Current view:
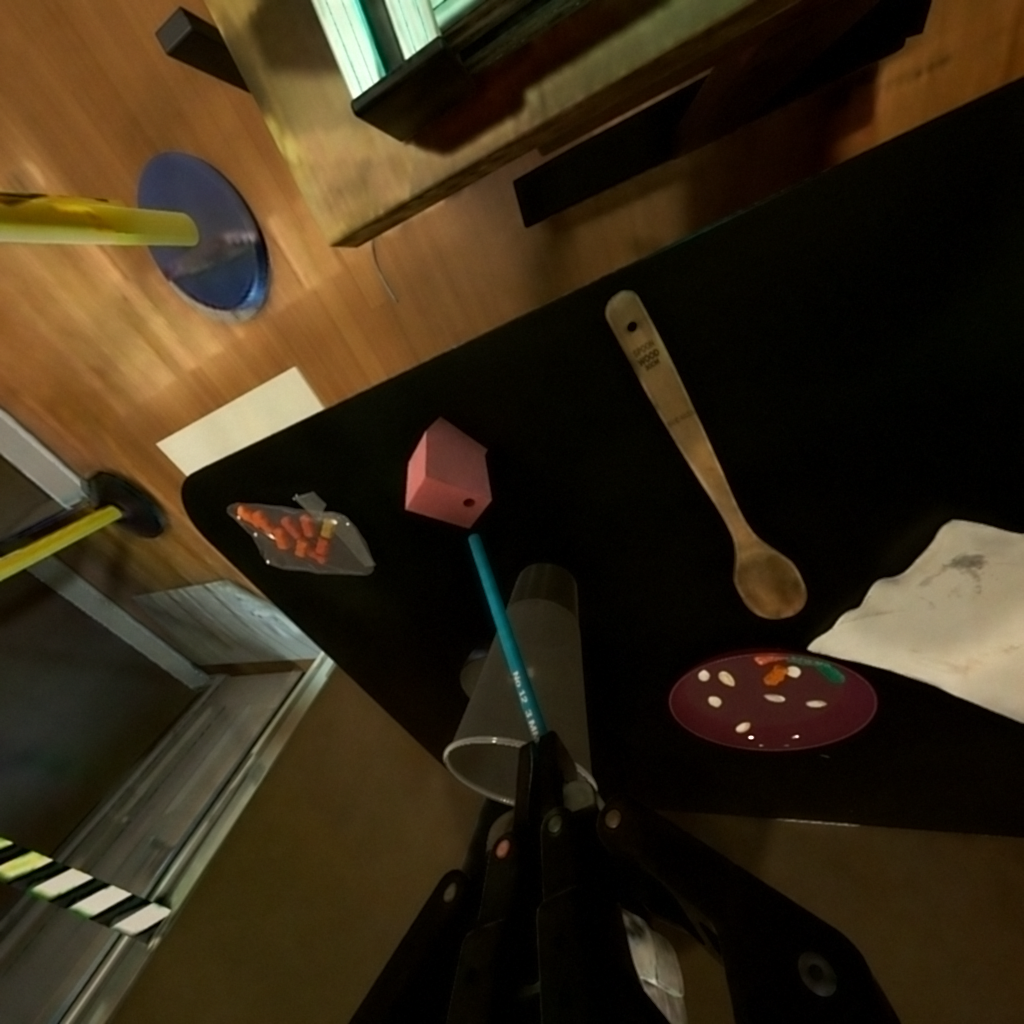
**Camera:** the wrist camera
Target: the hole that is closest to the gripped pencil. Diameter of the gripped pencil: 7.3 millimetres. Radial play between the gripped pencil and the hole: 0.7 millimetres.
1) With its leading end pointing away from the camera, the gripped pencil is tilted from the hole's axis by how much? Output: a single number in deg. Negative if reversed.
-1.9
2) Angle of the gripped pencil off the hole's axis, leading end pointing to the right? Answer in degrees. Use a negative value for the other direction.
-10.1
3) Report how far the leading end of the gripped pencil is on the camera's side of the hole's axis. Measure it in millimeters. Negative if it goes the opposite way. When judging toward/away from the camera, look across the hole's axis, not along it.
-1.4
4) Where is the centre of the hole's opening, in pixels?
[469, 502]
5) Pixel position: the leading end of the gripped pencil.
[473, 537]
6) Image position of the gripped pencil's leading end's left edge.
[468, 538]
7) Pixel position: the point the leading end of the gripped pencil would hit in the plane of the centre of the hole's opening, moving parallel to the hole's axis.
[470, 504]
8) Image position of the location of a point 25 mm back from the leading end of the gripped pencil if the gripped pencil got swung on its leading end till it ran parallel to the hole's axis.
[477, 569]
